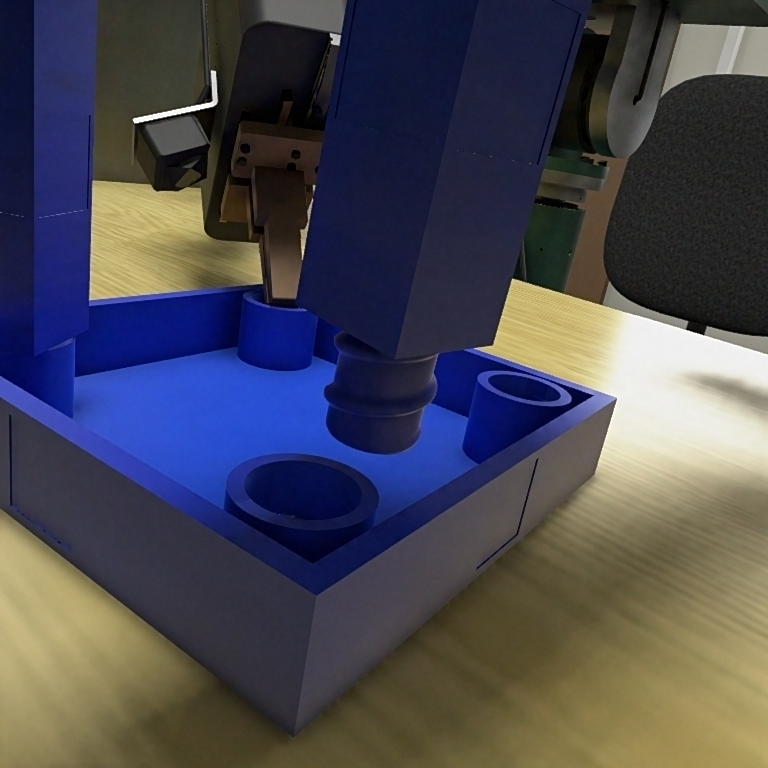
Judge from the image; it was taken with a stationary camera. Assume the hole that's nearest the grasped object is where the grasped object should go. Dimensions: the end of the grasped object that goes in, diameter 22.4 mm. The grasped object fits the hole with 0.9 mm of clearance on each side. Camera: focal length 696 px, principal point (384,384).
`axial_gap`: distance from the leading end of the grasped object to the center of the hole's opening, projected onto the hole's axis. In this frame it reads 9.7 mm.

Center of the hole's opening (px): (304,488)
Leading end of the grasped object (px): (371,432)
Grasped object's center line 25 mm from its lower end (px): (395,325)
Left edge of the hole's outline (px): (244,478)
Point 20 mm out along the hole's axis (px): (317,398)
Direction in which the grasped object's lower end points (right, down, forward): [-0.21, 0.91, 0.37]
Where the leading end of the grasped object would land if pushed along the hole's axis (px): (364,472)
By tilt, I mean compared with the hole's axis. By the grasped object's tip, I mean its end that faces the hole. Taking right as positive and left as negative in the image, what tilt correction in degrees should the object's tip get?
2°
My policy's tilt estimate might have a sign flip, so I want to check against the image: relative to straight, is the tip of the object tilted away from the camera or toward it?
The tip is tilted away from the camera.
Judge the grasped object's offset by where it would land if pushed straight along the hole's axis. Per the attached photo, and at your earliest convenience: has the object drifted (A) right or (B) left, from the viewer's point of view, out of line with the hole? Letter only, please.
A
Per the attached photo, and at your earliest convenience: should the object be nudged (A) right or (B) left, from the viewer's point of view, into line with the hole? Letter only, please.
B
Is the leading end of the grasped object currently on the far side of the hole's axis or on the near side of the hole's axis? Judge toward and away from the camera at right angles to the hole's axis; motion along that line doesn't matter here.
Far side
